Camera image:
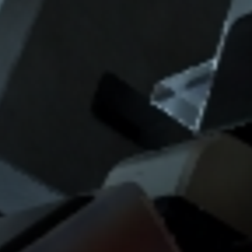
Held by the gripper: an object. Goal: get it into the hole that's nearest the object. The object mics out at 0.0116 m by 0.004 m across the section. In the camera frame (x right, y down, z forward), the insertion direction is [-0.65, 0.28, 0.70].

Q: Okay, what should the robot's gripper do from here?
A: Move the object 2.4 mm farther from the camera. Then slide it straight in.
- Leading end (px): (176, 109)
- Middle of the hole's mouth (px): (132, 114)
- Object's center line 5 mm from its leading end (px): (195, 102)
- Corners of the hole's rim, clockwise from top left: (104, 68), (174, 116), (161, 160), (87, 112)
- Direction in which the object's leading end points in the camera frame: [-0.65, 0.27, 0.71]
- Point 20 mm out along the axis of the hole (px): (206, 85)
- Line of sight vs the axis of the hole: 41 deg
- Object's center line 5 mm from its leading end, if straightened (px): (195, 102)
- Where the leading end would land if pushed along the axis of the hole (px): (127, 128)
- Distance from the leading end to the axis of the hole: 3.1 mm
